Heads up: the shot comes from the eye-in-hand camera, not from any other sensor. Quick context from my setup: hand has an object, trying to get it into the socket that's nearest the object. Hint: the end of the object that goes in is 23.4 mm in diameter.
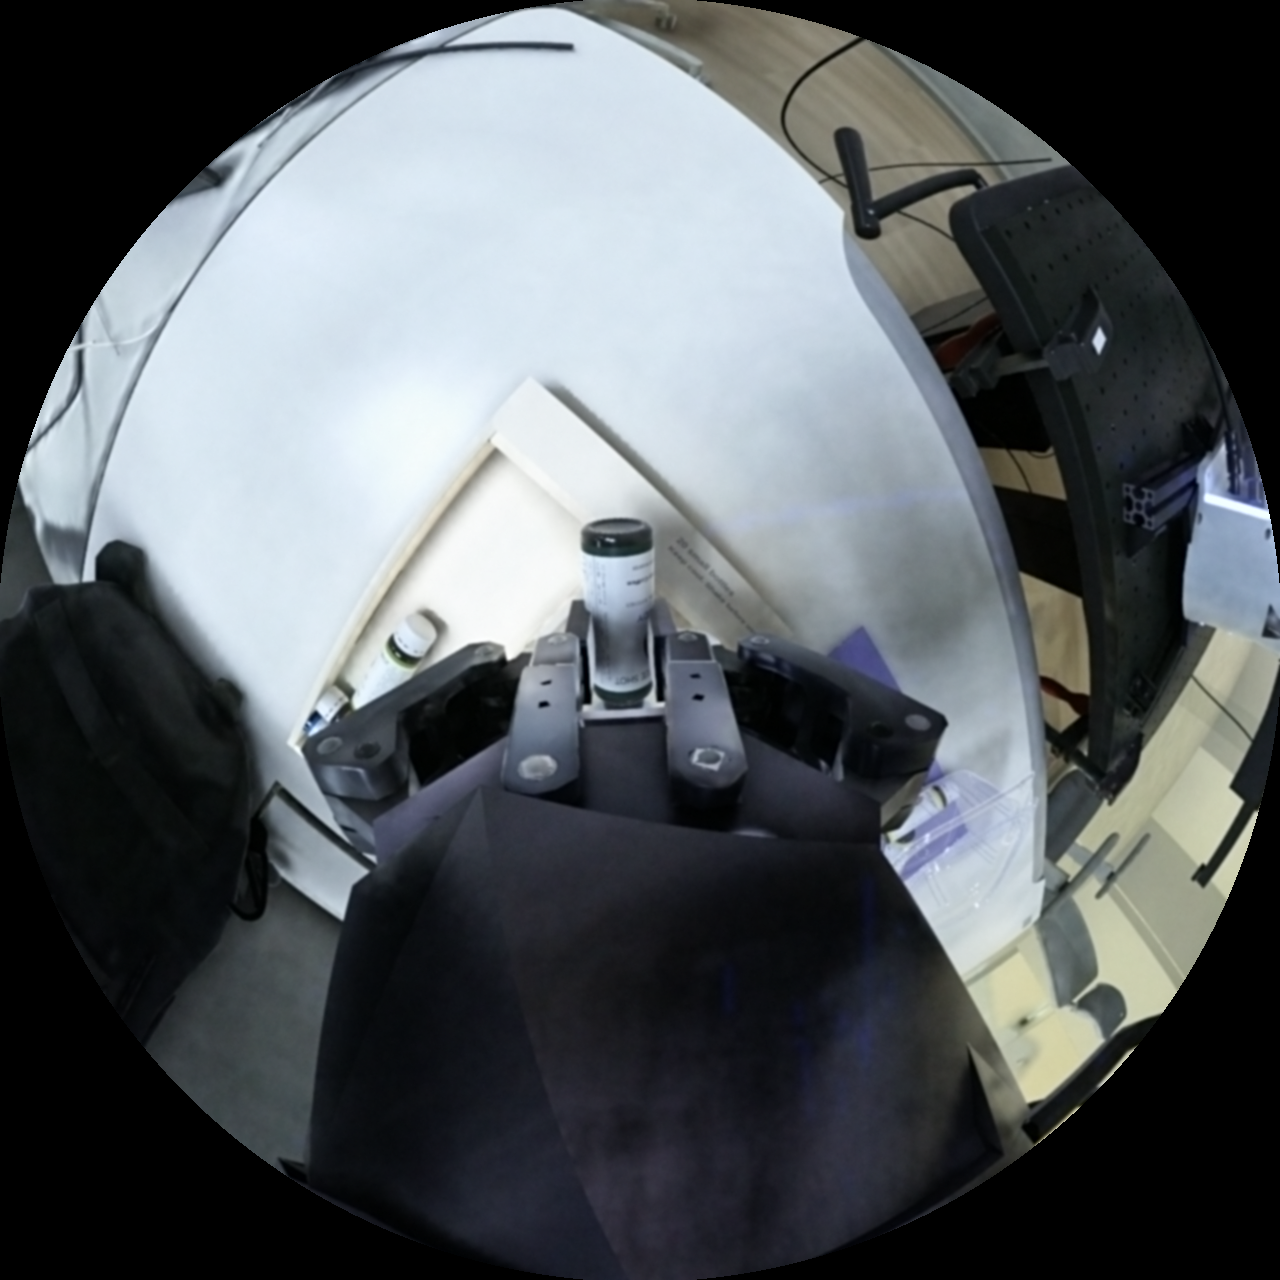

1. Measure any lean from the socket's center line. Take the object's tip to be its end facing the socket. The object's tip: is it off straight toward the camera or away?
Away, by 7°.
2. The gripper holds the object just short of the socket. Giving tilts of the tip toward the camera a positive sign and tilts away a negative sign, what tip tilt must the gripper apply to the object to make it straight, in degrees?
+7°
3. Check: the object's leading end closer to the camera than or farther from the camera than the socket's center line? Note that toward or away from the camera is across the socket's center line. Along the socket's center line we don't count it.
closer
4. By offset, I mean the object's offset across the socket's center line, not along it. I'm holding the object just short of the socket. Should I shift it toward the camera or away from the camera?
I should shift it away from the camera.
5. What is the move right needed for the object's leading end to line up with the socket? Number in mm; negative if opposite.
-0.3
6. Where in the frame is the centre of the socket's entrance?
(623, 710)
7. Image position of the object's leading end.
(623, 702)
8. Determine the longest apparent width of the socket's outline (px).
60
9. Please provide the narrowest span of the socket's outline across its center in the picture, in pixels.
31
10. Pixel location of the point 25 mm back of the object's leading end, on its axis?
(621, 647)
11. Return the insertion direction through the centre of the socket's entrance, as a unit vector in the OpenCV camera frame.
[0.01, 0.92, 0.38]
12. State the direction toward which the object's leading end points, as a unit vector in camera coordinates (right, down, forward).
[0.02, 0.87, 0.49]
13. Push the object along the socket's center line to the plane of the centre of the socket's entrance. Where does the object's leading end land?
(624, 712)
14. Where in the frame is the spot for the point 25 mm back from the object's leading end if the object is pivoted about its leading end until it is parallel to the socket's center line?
(621, 643)
